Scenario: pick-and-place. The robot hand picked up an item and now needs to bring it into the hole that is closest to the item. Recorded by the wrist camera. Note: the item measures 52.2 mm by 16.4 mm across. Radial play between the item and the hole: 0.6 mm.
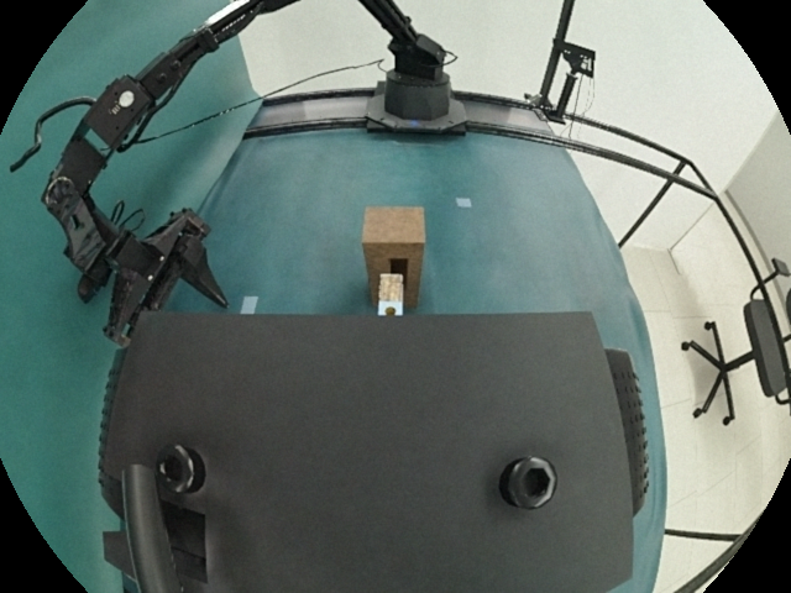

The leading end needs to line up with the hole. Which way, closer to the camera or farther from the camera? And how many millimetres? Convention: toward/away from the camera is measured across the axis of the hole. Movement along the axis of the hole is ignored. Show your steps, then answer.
Leading end at (391, 295), hole at (398, 275)
Gap along the axis ≈ 25.2 mm
Pushed straight in, it lands at (392, 270)
Its miss has a component of 5.0 px closer to the camera
Scale that way ≈ 0.6 px/mm
Offset = 5.0 / 0.6 = 8.3 mm
=> 8.3 mm farther

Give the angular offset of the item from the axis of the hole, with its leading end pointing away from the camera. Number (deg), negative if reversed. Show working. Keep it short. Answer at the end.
If it were straight, the item would be seen about 62° from end-on
It's seen about 53° from end-on
Its back end leans 62 - 53 = 9° closer to the camera, so its leading end points farther from the camera
=> 9
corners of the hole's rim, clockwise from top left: (387, 258), (408, 258), (407, 289), (389, 289)
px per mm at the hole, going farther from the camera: 0.6
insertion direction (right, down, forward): [0.02, -0.88, 0.47]
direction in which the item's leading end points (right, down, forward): [0.02, -0.80, 0.60]
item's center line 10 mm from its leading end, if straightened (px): (391, 305)
